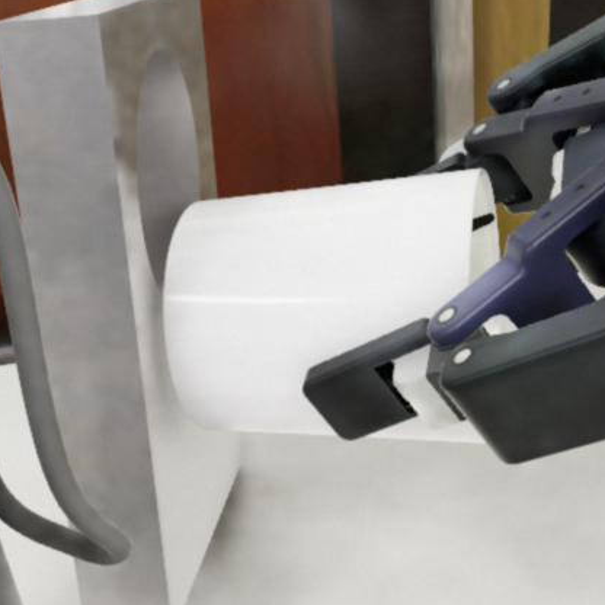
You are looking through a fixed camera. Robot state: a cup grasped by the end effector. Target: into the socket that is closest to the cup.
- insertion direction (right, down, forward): [-0.98, 0.00, 0.22]
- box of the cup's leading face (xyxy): [161, 201, 240, 429]
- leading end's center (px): (204, 316)

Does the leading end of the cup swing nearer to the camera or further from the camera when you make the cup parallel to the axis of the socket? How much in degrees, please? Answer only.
nearer, 7.1°

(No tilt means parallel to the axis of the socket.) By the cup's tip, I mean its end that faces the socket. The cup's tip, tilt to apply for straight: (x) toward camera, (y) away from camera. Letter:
x

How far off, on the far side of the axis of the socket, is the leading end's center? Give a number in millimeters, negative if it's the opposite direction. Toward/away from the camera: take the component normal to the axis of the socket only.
7

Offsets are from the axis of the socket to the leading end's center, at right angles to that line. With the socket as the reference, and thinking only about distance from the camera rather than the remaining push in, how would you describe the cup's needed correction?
Closer to the camera
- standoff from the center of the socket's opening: 6 mm
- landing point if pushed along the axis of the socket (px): (182, 316)
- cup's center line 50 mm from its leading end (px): (376, 310)
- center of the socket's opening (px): (171, 178)
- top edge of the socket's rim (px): (166, 47)
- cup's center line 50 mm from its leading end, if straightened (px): (379, 312)

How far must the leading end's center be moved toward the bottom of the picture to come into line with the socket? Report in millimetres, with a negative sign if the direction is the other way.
-39

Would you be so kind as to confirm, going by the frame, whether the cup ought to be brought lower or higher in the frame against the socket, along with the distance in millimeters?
Higher, 39 mm
